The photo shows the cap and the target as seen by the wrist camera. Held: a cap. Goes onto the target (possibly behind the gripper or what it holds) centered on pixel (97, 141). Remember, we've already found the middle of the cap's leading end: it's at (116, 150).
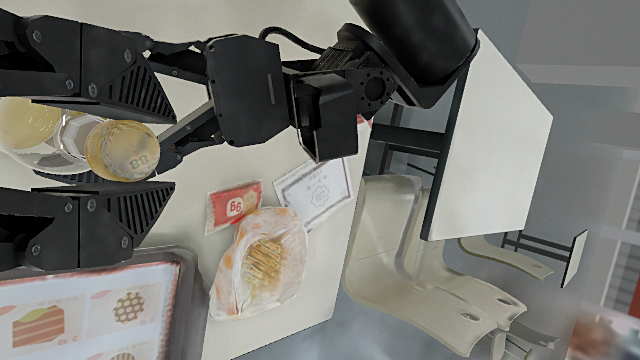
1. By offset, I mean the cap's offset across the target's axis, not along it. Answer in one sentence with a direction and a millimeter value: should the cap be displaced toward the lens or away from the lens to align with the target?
It should be displaced 4 mm toward the lens.

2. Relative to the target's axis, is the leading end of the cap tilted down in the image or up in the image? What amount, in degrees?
7° down

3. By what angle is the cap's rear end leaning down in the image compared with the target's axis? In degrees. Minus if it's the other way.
-7
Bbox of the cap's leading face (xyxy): [83, 120, 146, 180]
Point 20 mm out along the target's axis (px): (112, 146)
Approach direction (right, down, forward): [-0.75, -0.19, 0.63]
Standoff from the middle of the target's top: 18 mm
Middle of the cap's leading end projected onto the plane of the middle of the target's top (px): (103, 145)
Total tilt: 7°
